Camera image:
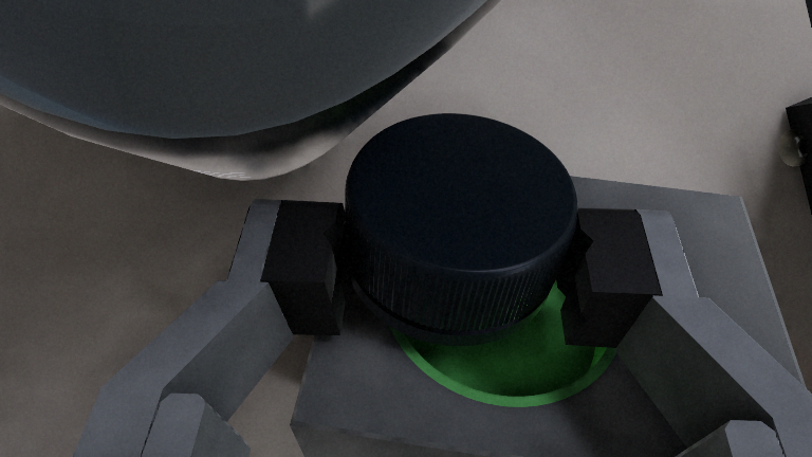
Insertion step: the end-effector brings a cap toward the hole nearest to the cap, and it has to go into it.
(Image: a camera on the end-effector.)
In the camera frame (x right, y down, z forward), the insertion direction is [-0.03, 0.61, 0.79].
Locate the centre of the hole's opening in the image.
(501, 286)
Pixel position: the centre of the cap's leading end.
(449, 253)
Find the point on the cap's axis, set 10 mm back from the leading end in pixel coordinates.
(456, 218)
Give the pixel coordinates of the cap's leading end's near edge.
(423, 341)
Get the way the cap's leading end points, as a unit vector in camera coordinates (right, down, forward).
[-0.05, 0.66, 0.75]
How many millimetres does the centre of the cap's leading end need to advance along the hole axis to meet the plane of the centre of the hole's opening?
4.3 mm
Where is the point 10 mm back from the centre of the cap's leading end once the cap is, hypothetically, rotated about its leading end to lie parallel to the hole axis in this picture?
(455, 221)
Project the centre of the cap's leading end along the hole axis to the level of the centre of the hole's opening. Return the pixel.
(447, 266)
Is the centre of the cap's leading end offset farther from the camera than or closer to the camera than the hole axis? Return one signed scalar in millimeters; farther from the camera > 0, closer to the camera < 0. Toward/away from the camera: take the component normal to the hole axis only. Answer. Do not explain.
1.3
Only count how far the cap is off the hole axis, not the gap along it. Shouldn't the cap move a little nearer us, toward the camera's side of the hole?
Yes
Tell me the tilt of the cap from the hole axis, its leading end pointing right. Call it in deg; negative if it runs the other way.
0
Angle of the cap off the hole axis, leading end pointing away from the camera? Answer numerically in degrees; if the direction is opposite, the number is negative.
-4
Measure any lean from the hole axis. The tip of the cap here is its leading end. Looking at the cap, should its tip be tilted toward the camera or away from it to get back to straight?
away
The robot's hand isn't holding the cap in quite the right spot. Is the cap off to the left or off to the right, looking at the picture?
It's off to the left.
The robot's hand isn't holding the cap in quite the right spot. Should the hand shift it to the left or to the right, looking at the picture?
It should shift it to the right.
